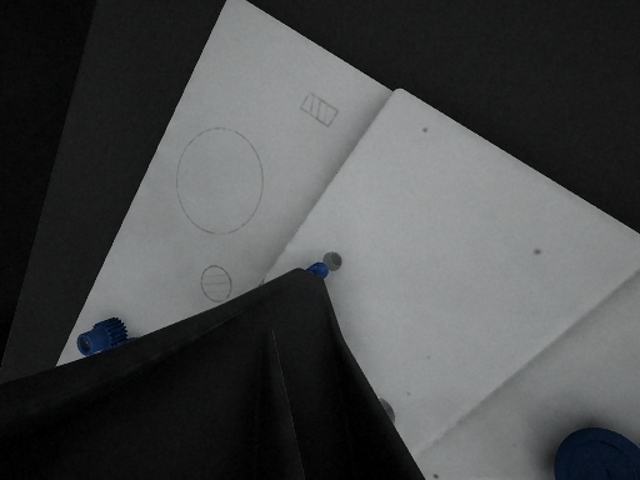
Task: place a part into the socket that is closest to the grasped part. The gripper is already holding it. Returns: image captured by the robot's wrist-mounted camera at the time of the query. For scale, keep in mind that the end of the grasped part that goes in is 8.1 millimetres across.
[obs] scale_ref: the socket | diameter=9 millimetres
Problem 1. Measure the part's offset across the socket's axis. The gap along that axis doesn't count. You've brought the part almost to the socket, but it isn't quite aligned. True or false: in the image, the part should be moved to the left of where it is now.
False
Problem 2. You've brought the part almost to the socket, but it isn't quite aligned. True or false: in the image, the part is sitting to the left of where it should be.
True
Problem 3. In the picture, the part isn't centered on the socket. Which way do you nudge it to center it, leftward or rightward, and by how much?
Rightward, 4.9 mm
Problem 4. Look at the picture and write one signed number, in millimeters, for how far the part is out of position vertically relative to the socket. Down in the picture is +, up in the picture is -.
+3.9 mm
